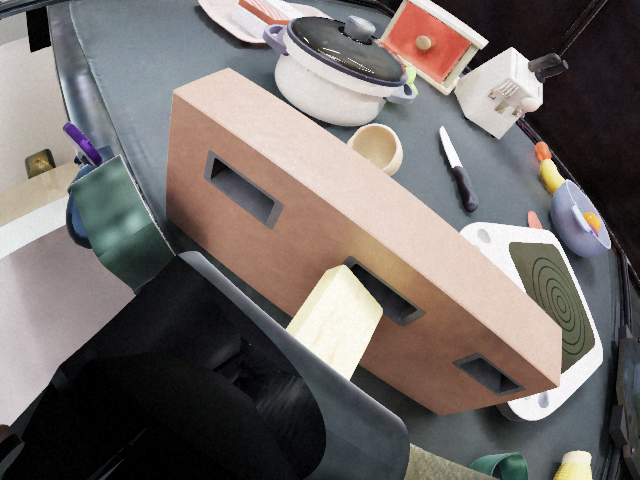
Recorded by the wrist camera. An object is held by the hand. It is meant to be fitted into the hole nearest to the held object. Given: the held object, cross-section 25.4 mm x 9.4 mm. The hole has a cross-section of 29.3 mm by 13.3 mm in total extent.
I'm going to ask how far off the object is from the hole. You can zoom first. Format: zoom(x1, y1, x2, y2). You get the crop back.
zoom(240, 190, 460, 410)
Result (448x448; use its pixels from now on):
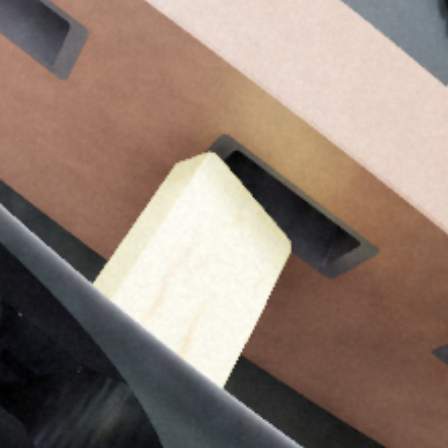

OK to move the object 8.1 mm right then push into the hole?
No. Turn the object 19° counterclockwise, as seen from its tail end. Then make that move, and slide it straight in.

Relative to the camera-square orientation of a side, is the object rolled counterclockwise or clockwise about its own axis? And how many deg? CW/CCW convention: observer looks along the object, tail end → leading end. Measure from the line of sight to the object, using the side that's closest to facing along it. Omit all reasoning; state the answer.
Clockwise, 31°

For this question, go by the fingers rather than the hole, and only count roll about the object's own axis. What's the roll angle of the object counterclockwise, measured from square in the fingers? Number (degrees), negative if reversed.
-11

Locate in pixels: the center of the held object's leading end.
(237, 202)

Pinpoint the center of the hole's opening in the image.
(282, 212)

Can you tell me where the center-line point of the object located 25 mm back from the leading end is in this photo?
(174, 310)

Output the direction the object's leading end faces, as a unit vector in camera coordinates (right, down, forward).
[0.47, -0.61, 0.64]

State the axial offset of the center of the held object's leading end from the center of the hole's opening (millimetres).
2.9 mm

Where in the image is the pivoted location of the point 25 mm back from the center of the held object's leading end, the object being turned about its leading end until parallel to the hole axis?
(174, 311)

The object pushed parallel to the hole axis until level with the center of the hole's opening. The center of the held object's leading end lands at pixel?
(243, 191)

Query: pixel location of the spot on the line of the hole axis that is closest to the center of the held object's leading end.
(276, 224)
